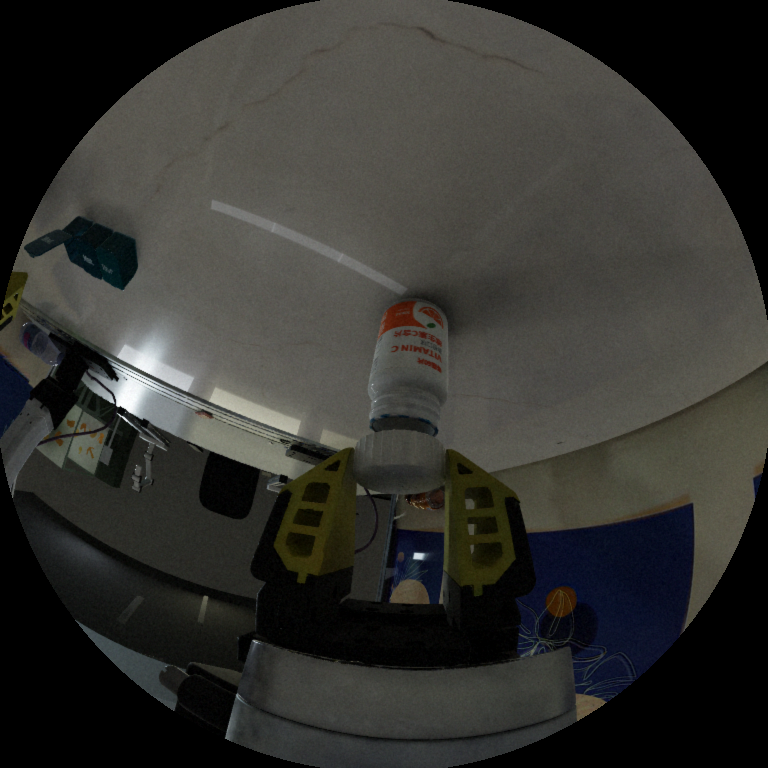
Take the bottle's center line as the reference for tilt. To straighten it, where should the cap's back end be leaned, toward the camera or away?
It should be leaned away from the camera.

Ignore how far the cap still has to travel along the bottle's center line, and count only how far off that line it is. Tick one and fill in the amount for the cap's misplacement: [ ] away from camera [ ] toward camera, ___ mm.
Toward camera, 6 mm

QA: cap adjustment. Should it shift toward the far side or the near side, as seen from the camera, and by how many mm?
Far side, 6 mm

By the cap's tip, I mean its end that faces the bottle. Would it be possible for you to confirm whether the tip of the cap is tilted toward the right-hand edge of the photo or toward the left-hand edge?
It is tilted toward the left-hand edge.
